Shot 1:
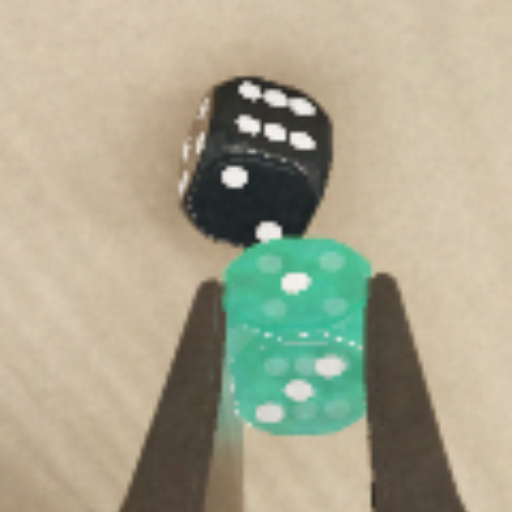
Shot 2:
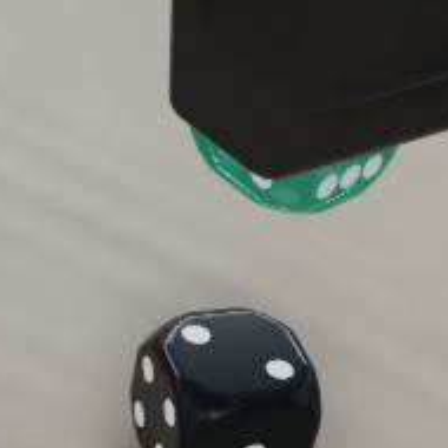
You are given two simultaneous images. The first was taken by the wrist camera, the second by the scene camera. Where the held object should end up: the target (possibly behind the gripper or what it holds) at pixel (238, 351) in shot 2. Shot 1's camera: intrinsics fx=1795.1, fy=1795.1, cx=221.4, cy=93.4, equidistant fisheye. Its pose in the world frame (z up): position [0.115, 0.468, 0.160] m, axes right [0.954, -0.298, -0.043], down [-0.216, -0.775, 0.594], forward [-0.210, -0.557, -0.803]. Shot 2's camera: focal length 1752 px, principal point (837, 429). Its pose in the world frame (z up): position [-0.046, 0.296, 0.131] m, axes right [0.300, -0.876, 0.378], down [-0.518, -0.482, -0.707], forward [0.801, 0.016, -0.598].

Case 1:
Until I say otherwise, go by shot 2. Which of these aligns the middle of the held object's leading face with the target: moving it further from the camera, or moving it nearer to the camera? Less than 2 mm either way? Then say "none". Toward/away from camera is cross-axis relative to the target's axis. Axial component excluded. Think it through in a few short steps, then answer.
Shot 2: leading end at (284, 168), target at (238, 351)
Shot 1: leading end at (302, 285), target at (252, 205)
Let g be the gap along the axis, d the offset away from shot 2's camera, and s the offset to the right in shot 2
s ≈ 0.3 mm
In shot 2 it looks 17.6 mm out along the axis: 0.75 g + 0.66 d = 17.6
In shot 1 it looks 7.5 mm out along the axis: 0.64 g - 0.53 d + 0.55 s = 7.5
Solving: g = 17.3 mm, d = 7.0 mm
Answer: nearer
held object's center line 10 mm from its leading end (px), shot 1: (300, 359)
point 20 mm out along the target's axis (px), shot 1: (246, 336)
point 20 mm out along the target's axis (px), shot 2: (277, 186)
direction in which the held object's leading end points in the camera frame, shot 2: [-0.38, 0.69, 0.61]
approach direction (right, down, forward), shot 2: [-0.38, 0.71, 0.60]
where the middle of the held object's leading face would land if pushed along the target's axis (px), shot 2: (251, 307)
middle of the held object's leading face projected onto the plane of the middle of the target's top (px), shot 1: (303, 173)
